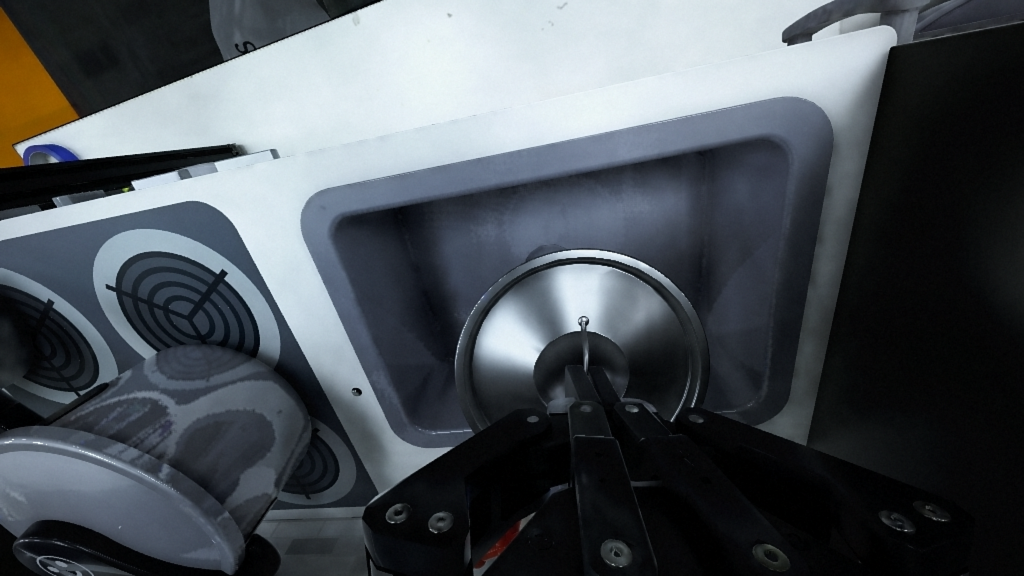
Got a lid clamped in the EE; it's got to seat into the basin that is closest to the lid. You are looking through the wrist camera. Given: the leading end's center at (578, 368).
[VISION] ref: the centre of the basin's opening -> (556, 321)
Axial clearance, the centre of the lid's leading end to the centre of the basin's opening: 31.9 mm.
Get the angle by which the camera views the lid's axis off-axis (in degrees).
25

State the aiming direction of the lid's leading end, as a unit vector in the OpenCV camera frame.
[0.03, -0.18, 0.98]

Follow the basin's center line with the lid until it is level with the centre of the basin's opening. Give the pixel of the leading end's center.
(574, 332)

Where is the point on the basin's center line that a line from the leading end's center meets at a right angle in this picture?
(557, 356)

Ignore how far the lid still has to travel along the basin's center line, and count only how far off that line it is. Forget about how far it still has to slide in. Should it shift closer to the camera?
Yes

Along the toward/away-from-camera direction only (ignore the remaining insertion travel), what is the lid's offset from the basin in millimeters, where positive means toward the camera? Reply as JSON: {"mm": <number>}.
{"mm": -8}

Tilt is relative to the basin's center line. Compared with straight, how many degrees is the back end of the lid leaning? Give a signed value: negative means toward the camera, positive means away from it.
-15°

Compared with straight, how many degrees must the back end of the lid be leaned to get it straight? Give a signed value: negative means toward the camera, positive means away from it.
+15°

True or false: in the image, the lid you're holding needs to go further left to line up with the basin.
True

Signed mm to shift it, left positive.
9 mm
